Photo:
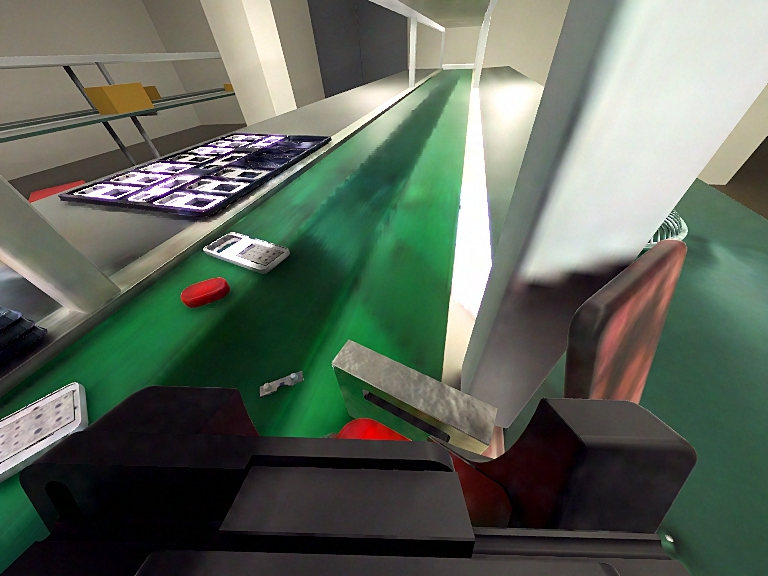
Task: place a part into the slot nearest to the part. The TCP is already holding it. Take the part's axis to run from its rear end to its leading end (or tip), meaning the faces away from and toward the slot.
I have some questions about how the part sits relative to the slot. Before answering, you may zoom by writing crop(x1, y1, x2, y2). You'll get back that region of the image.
crop(340, 340, 490, 490)
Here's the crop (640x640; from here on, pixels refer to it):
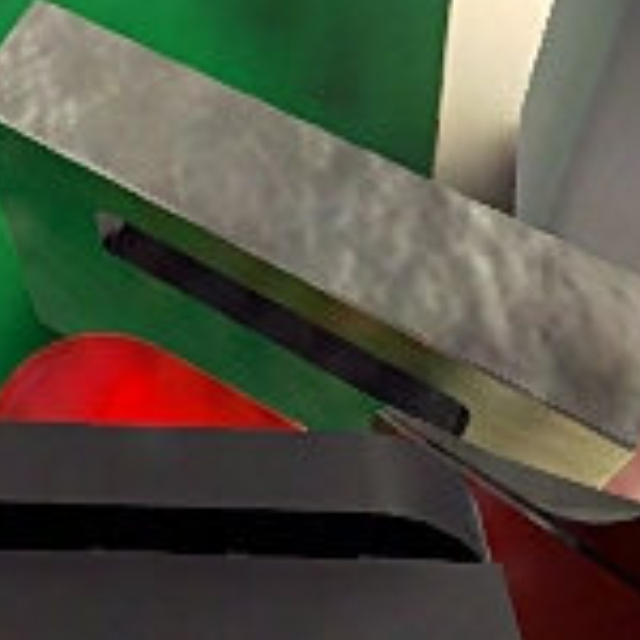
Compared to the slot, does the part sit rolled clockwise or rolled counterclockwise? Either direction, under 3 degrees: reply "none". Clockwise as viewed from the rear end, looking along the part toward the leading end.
none
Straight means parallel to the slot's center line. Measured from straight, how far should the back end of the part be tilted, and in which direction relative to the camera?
12°, away from the camera
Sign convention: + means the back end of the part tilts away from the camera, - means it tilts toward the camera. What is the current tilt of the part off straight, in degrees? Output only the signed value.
-12
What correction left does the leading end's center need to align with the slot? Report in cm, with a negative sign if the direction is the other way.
0.01
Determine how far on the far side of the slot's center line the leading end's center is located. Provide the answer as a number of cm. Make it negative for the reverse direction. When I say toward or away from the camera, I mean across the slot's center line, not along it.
-0.04
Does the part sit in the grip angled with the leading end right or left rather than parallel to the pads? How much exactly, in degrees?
Unclear from this view: somewhere between 1 degree left and 48 degrees right. I'd look again from closer, or from another side.
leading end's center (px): [232, 405]
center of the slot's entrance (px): [269, 320]
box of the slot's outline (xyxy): [95, 216, 467, 438]
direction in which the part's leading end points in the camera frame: [0.45, -0.47, 0.76]
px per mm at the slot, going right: 7.2
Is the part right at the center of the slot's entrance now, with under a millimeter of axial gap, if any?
no
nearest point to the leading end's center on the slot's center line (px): [231, 405]
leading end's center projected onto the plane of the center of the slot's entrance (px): [271, 320]
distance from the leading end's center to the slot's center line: 0.04 cm
